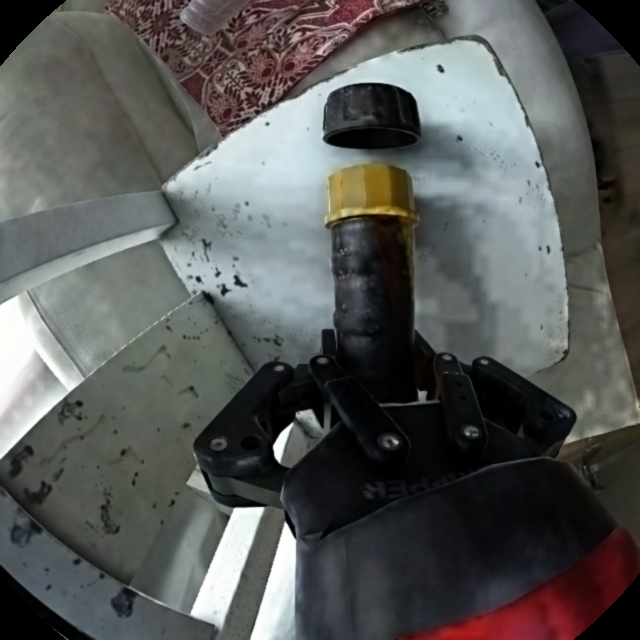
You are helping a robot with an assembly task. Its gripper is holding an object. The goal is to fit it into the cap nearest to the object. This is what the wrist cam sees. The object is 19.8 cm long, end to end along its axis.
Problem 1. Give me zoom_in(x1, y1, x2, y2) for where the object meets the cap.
zoom_in(230, 60, 580, 410)
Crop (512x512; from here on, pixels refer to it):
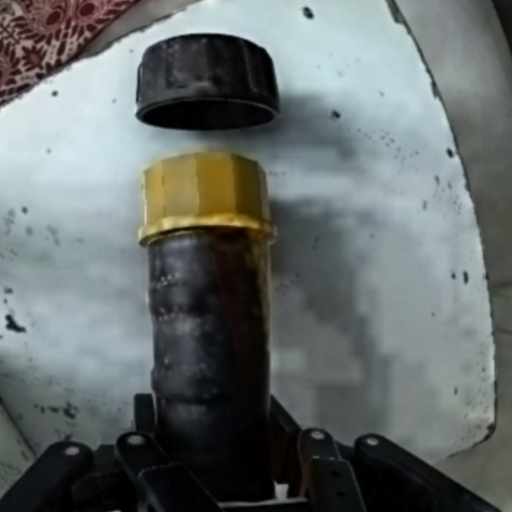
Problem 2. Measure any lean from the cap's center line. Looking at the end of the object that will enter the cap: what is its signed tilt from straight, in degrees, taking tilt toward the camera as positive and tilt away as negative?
-15°
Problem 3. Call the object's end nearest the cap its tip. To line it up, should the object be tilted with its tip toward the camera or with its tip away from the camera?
Tilt it 15° with its tip toward the camera.
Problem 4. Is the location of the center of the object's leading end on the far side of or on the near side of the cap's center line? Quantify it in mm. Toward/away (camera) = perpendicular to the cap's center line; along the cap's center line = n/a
Can't tell exactly from this view: somewhere between 4.0 mm to the far side and 14.0 mm to the far side. I'd look again from closer, or from another side.
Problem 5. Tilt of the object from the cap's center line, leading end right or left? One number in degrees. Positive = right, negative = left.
-2
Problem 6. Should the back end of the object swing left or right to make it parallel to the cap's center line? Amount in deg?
left, 2°
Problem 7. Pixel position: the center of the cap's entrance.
(208, 116)
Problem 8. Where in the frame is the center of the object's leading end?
(203, 176)
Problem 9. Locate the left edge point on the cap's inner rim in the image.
(142, 119)
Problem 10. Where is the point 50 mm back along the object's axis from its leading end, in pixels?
(211, 307)
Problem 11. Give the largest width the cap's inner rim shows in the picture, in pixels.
132 px
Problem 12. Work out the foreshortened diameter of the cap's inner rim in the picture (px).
30 px
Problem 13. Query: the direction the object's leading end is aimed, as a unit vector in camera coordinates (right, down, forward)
[-0.04, -0.99, -0.12]
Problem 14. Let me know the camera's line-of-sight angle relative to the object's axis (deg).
69°
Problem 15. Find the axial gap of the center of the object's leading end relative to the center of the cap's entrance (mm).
22.1 mm
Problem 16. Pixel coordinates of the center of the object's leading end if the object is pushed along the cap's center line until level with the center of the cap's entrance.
(201, 120)
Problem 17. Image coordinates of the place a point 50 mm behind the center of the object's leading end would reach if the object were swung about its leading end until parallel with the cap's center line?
(205, 304)
